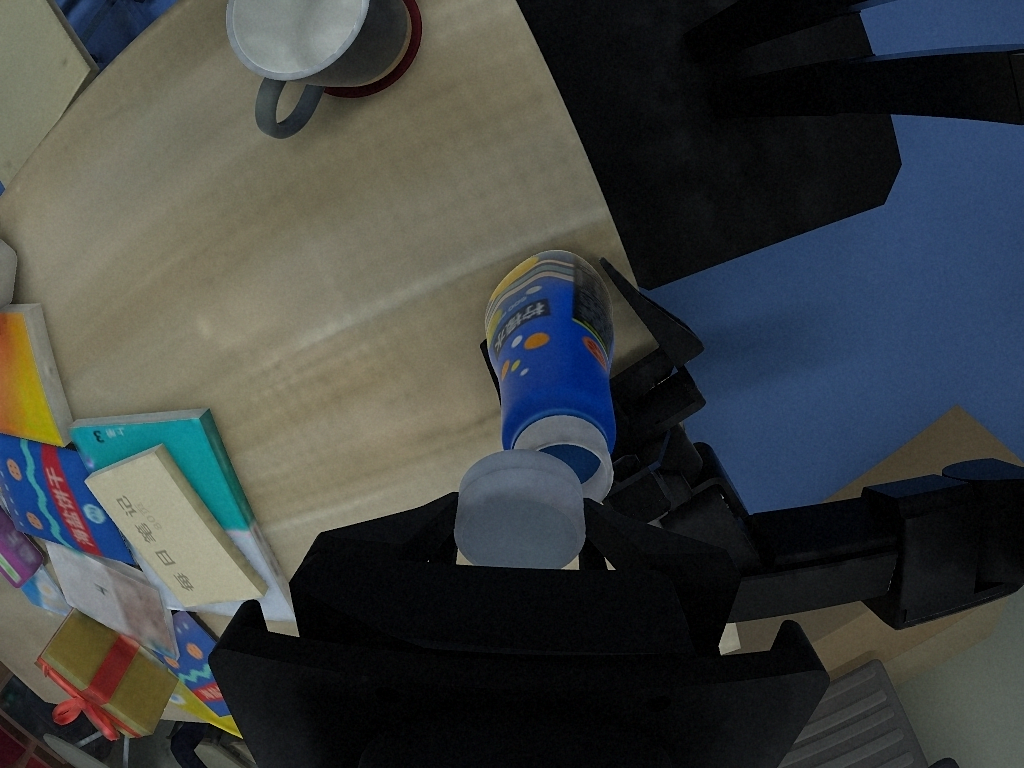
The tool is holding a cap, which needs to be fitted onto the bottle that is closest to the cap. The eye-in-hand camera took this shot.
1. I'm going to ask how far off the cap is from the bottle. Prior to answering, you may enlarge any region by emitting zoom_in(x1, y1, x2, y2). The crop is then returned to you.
zoom_in(350, 320, 690, 660)
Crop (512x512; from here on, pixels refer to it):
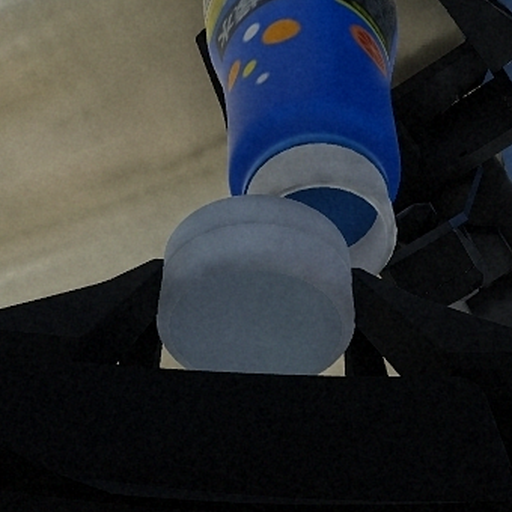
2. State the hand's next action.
Swing the cap's back end 4.6° to the near side, pivoting on its leading end. Shift the cap 14.2 mm right and 1.3 mm to the near side. Then push it straight on.
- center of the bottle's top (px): [320, 243]
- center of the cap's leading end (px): [256, 265]
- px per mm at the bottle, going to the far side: 3.5
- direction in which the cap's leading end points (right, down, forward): [0.03, -0.51, 0.86]
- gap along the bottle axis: 5.8 mm
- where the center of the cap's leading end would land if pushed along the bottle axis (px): [257, 249]
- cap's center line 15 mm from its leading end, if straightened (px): [255, 310]
